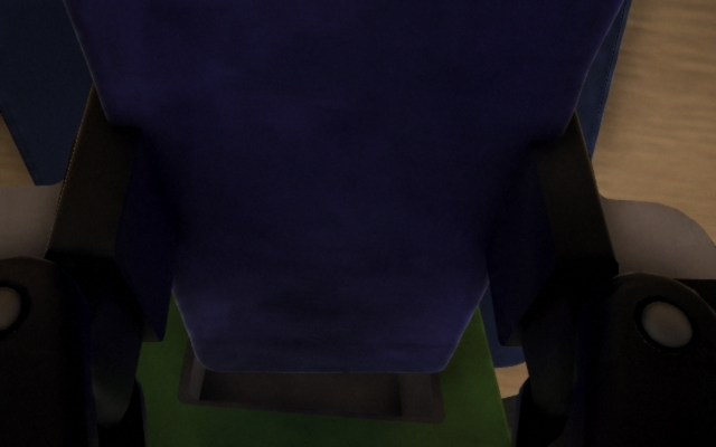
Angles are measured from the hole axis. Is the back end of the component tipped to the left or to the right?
left
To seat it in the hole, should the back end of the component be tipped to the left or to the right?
right
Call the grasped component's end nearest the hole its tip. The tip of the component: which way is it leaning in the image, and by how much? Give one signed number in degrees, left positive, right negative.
-4°
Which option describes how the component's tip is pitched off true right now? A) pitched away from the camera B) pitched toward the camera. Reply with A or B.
A
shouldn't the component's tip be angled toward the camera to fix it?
yes
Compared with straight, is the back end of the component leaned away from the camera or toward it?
Toward the camera
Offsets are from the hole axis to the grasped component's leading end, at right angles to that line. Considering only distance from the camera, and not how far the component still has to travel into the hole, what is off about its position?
It is too close to the camera
